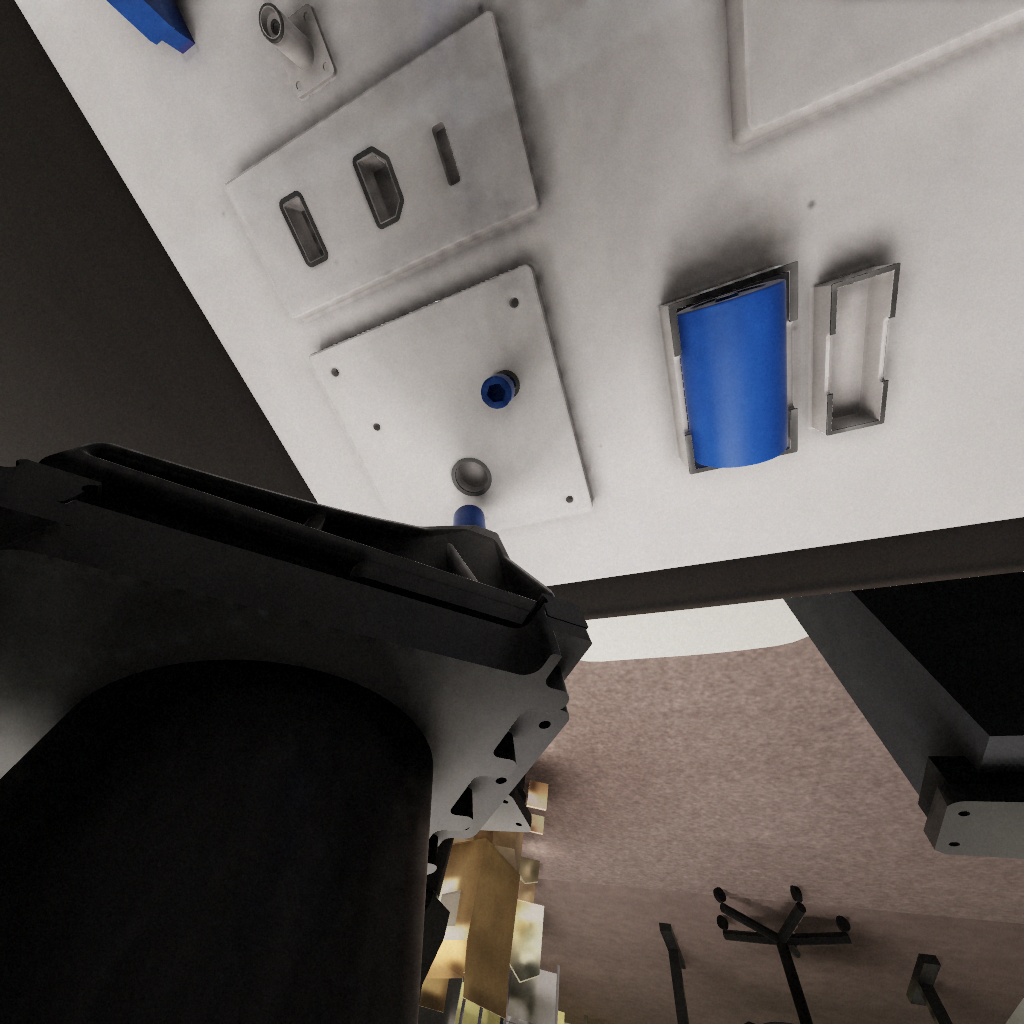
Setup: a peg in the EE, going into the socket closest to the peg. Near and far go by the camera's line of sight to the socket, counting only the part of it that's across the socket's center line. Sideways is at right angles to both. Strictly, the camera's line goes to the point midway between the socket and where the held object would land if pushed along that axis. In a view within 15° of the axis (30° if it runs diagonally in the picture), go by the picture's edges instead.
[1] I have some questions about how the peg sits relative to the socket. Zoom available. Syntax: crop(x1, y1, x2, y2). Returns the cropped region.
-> crop(390, 430, 550, 590)
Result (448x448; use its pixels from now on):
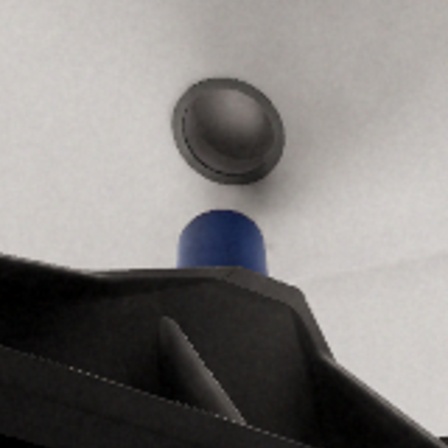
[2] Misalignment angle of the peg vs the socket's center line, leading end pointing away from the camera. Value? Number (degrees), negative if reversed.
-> 10.6
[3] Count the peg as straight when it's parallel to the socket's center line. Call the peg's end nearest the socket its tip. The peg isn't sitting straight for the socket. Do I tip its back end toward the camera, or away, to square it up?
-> Away
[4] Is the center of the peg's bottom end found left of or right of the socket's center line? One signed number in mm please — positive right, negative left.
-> 10.0
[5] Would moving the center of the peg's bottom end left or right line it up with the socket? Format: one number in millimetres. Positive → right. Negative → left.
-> -10.0
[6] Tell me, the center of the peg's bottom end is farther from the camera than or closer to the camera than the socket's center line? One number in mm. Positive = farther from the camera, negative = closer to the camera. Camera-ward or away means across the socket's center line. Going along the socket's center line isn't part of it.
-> 15.2
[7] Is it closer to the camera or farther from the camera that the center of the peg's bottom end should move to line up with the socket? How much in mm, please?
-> Closer, 15.2 mm
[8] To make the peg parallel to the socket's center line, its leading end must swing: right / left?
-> Right
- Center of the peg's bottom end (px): (221, 247)
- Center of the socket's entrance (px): (227, 133)
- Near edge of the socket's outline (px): (249, 96)
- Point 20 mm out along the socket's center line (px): (195, 180)
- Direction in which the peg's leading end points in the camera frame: [-0.12, -0.44, 0.89]
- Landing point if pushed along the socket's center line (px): (236, 221)
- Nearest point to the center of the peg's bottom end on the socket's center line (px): (211, 155)
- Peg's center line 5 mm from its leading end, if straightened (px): (213, 260)
